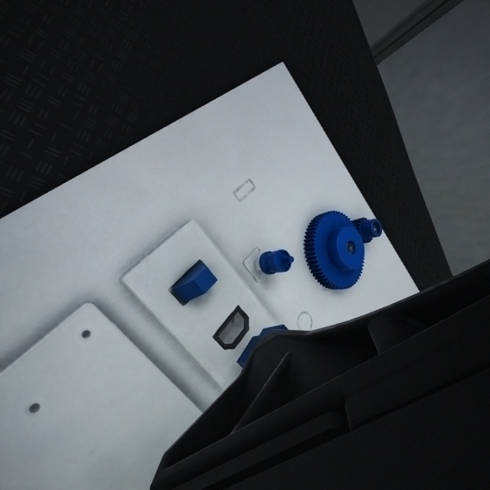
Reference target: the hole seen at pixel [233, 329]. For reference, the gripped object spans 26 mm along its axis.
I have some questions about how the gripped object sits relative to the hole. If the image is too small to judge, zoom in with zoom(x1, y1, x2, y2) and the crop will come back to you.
zoom(170, 270, 310, 410)
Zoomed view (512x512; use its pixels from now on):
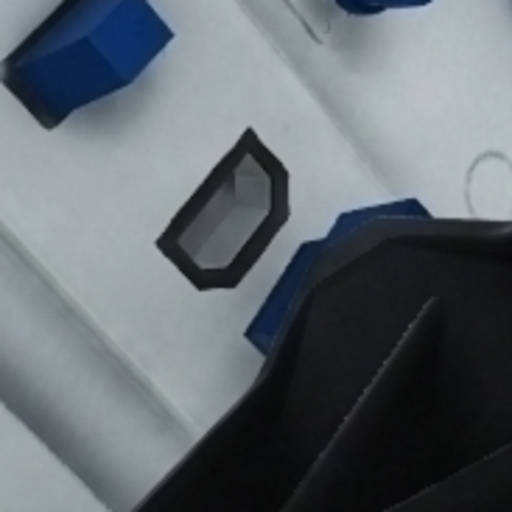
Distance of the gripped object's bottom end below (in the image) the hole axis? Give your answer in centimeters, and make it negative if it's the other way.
+1.07
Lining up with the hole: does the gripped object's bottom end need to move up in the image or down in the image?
Up
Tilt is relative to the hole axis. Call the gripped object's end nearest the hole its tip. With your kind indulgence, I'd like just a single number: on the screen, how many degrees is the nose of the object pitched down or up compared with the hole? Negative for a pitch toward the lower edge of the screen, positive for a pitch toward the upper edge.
-12°
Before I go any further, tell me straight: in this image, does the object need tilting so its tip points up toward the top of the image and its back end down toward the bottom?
Yes
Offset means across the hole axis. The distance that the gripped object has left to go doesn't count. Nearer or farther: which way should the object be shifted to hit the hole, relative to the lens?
Nearer
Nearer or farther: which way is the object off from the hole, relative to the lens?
Farther
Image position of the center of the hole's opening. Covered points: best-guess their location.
[233, 216]
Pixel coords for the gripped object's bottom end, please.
[291, 305]
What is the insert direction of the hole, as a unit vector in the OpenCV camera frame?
[-0.56, 0.16, 0.82]
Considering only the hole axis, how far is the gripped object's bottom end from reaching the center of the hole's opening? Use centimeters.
1.27 cm
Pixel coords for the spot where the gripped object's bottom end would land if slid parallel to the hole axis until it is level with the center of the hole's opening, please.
[244, 293]
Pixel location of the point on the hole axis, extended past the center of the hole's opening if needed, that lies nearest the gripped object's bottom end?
[279, 224]
